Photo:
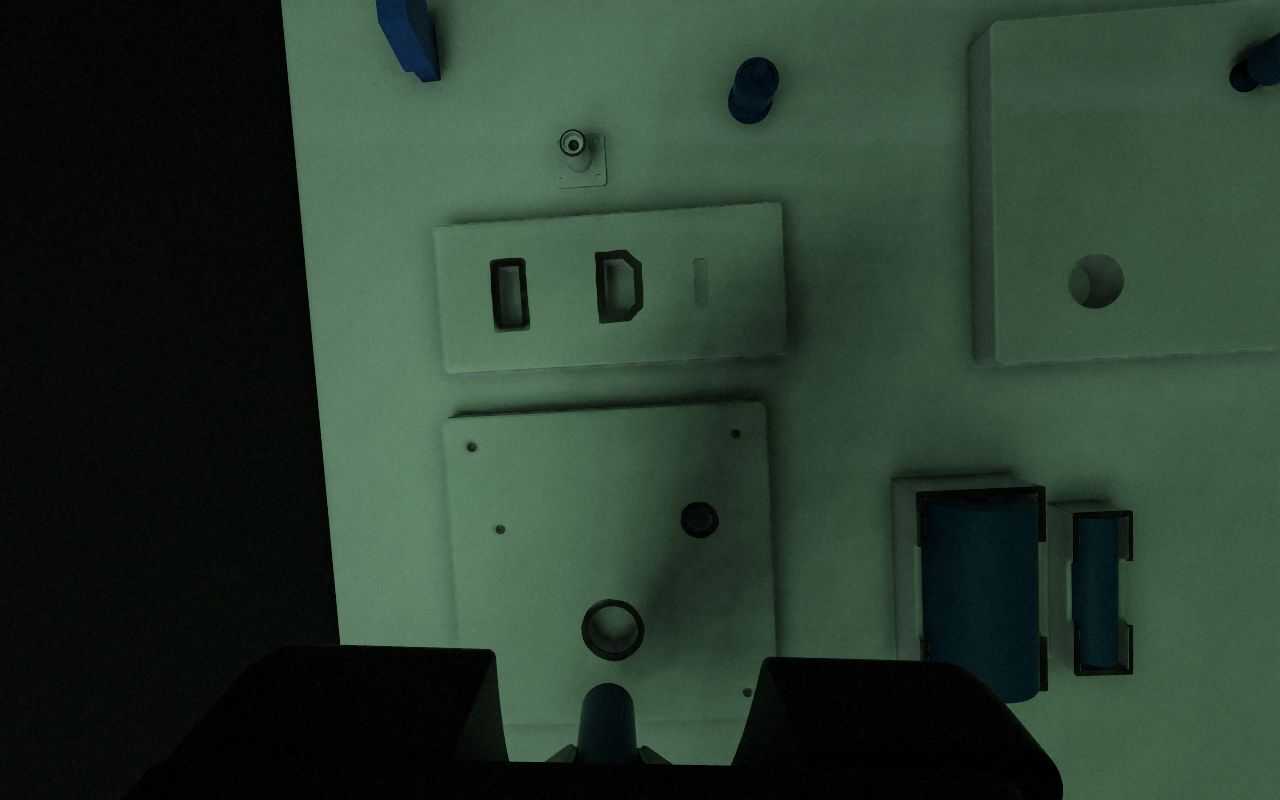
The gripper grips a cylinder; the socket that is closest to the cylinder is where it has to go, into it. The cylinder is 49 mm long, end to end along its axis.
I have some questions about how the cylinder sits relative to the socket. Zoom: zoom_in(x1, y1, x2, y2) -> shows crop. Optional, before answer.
zoom_in(450, 480, 770, 800)
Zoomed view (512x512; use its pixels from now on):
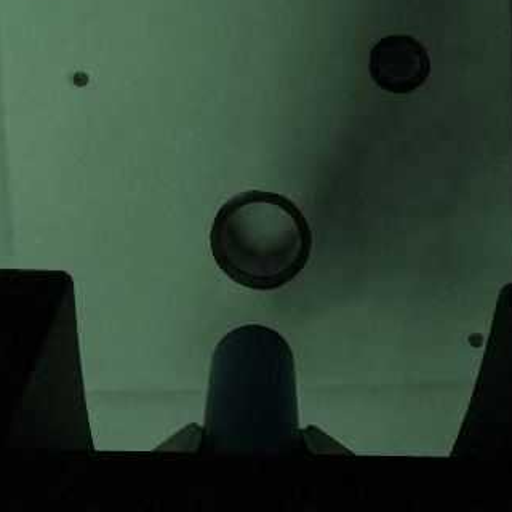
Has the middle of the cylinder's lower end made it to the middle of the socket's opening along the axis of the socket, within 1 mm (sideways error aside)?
no
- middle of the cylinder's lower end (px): [252, 366]
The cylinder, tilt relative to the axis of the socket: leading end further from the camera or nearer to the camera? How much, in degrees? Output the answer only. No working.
further, 8.2°
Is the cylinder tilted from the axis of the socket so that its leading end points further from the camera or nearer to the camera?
further
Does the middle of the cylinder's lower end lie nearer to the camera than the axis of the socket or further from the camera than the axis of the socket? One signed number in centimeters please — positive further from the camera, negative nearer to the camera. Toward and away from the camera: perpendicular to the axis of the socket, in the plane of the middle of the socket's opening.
1.3
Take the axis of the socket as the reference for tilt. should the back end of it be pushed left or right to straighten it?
left
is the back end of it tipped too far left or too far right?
right
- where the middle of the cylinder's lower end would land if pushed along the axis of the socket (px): [263, 298]
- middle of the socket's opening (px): [260, 240]
